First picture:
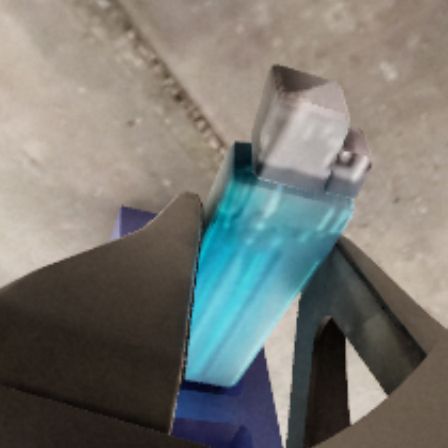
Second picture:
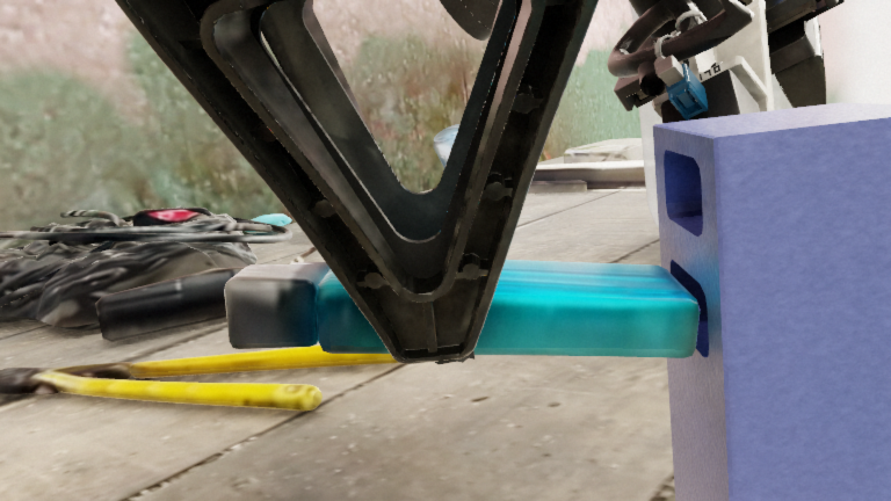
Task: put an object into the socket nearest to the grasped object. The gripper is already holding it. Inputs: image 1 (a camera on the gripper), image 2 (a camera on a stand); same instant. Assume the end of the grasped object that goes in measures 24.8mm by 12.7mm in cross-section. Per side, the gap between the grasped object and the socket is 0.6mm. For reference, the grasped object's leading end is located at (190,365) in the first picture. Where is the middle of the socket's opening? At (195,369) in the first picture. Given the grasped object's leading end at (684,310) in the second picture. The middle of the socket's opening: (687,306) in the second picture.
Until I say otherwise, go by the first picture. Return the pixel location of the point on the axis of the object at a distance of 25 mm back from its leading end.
(219,306)
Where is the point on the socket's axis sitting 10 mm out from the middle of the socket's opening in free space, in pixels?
(208,343)
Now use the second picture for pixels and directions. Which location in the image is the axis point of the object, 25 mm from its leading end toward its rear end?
(549,308)
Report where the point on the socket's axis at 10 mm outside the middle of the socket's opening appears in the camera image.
(633,311)
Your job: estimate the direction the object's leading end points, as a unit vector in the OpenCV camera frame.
[1.00, 0.01, 0.01]
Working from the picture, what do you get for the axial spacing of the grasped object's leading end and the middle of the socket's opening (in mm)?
1.1
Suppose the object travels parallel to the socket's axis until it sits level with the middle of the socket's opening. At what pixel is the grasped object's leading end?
(690,310)
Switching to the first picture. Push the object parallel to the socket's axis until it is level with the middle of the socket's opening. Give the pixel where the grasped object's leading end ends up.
(189,368)
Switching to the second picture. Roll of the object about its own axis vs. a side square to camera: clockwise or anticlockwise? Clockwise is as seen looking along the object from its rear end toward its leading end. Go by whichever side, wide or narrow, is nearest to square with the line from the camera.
clockwise
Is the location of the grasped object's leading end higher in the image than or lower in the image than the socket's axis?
lower
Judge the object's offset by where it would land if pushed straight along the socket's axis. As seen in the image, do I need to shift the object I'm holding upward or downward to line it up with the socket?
upward
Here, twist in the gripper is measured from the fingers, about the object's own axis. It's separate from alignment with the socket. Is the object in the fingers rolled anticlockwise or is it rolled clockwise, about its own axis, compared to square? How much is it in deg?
8.9° anticlockwise
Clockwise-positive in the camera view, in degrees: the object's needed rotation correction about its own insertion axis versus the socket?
-2.1°
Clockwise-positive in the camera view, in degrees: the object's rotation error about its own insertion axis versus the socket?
2.1°
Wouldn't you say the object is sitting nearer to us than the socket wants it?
Yes
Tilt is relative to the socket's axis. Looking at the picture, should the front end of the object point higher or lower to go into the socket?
higher
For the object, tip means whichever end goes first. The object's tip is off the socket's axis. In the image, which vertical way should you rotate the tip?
Up
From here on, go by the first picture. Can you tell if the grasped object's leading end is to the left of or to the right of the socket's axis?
left
